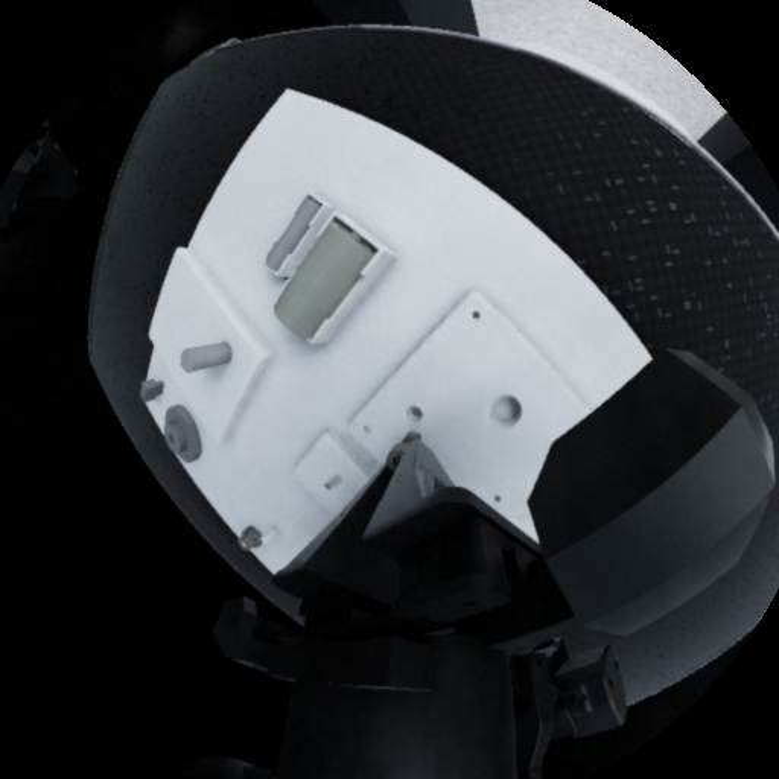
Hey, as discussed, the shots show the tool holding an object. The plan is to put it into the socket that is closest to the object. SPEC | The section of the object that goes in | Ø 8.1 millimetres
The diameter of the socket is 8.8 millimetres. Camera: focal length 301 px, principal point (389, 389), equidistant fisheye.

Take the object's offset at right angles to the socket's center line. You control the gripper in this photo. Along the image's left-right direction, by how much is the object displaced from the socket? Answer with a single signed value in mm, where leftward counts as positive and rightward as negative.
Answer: -3 mm

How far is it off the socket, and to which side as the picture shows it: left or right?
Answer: 3 mm to the right

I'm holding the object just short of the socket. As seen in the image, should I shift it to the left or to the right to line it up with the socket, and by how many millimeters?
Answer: To the left, 3 mm

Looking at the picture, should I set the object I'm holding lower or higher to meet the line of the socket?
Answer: higher

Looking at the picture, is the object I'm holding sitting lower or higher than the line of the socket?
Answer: lower
